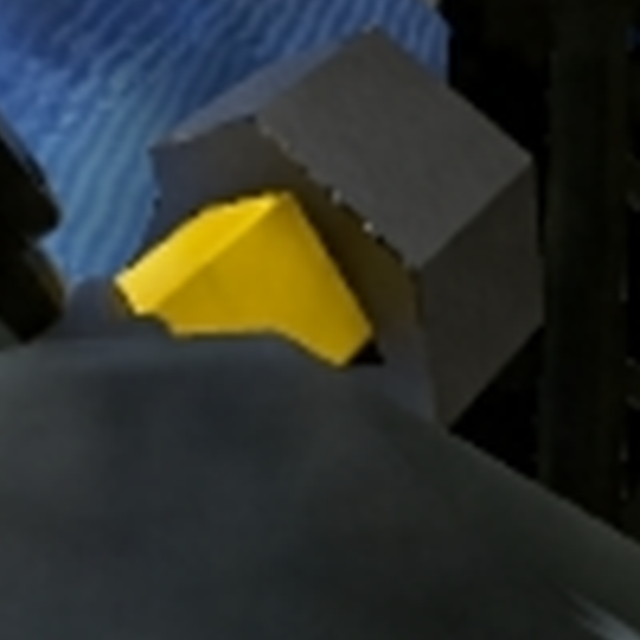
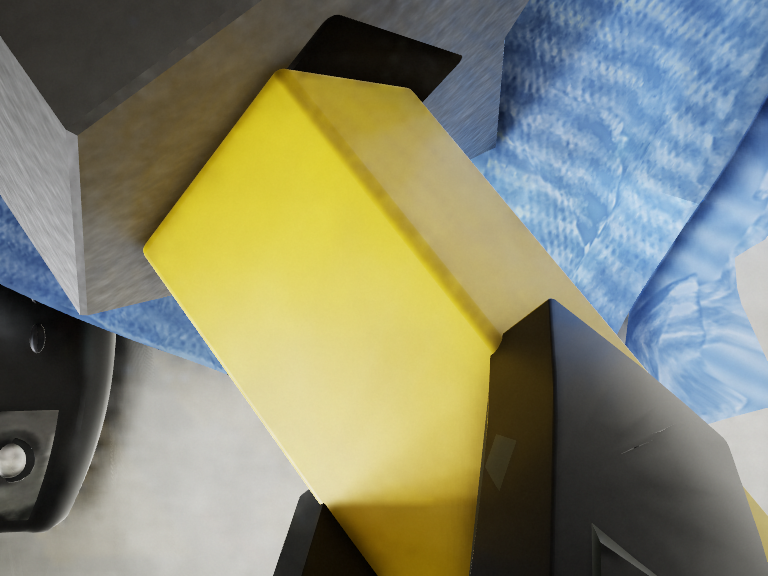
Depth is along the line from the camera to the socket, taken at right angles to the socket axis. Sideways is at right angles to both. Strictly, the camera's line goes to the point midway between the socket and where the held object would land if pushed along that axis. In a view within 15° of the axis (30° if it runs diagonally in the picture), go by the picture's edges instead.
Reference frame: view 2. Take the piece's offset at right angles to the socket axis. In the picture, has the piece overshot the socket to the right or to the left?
It has overshot to the left.
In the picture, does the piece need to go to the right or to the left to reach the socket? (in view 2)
It needs to go to the right.
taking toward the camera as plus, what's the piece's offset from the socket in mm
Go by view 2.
+2.7 mm
